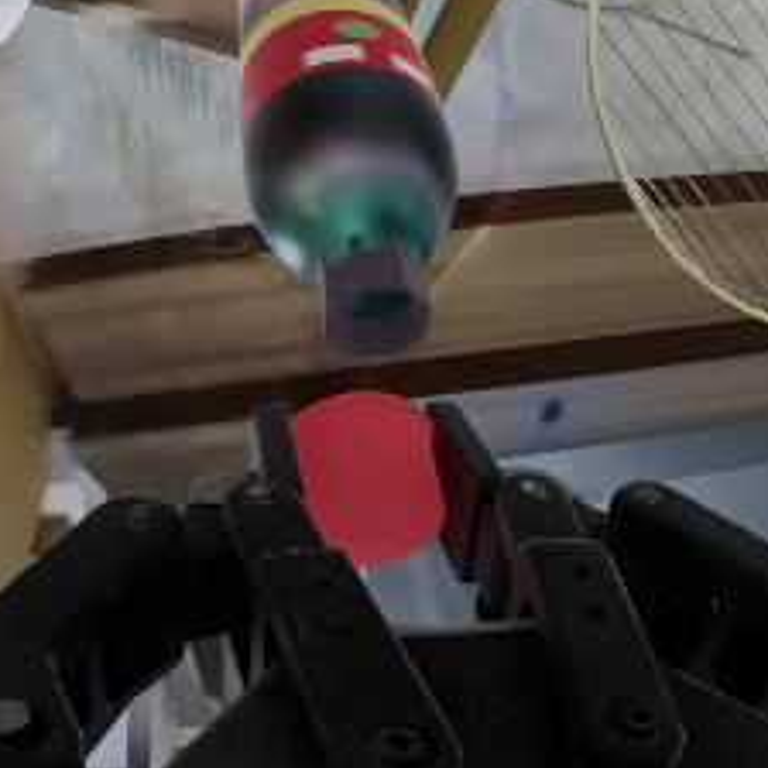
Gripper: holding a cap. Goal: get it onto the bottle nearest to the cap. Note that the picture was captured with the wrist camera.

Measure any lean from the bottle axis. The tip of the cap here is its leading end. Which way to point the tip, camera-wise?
Toward the camera.
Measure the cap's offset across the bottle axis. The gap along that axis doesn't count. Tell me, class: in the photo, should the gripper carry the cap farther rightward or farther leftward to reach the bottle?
It should carry it farther rightward.
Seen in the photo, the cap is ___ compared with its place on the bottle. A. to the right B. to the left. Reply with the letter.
B
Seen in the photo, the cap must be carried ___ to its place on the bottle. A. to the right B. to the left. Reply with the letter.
A
